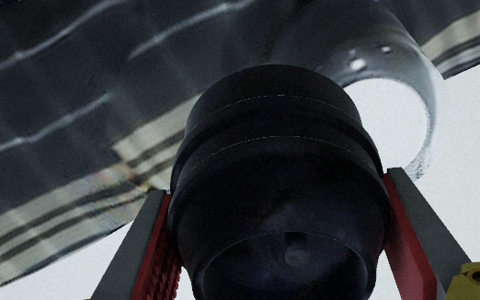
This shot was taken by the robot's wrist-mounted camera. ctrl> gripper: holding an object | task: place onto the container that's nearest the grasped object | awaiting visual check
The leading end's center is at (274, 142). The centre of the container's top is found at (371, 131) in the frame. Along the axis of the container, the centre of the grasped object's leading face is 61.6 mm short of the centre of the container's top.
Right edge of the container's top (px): (443, 113)
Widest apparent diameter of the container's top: 147 px
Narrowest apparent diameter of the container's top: 128 px
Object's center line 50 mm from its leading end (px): (282, 256)
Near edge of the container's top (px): (358, 62)
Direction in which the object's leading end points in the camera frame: [-0.07, -0.73, 0.68]
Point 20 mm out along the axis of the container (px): (379, 151)
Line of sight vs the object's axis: 39 degrees
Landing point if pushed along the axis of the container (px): (272, 79)
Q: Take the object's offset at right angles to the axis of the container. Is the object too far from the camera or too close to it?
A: Too close to the camera, by 36 mm.
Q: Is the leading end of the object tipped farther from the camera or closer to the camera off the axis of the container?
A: Closer
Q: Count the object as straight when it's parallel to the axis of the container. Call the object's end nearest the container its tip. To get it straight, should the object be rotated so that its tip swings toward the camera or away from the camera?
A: Away from the camera
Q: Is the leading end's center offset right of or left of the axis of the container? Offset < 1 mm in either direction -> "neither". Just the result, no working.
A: Left
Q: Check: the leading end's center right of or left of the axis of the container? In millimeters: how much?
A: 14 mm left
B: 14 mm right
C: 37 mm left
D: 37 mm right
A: C
